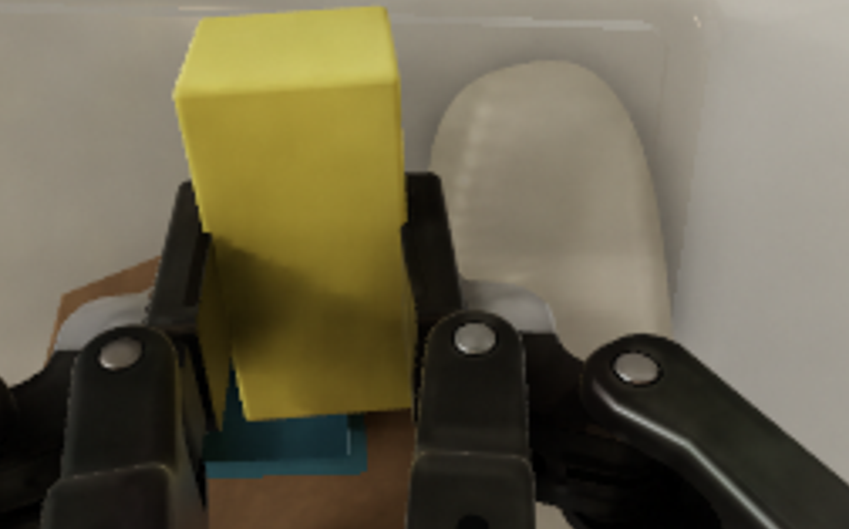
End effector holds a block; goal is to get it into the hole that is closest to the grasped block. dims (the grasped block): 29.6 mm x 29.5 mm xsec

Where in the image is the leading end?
x=330, y=362

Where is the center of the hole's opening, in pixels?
x=256, y=381

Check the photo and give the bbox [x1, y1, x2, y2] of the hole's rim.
[154, 310, 349, 464]

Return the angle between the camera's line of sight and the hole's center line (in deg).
35

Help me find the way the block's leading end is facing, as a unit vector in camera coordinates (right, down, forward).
[0.05, 0.78, 0.62]

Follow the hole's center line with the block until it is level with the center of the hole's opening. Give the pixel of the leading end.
x=331, y=385

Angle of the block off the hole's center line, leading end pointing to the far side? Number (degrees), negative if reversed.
-13

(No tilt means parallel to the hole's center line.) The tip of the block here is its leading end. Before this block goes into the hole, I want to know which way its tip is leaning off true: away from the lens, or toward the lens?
Toward the lens

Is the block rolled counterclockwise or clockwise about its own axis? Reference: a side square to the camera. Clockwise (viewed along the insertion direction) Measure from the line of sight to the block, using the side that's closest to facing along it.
clockwise

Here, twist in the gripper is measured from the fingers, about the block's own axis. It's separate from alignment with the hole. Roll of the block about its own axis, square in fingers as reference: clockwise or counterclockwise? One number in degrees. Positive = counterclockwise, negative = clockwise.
1

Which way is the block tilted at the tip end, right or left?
Right

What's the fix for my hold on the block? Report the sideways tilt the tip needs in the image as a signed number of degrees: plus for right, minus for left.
-3°

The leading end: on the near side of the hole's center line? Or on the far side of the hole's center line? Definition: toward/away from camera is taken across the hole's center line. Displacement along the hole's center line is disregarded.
near side

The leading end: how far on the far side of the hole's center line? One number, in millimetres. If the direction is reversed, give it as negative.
-2.6
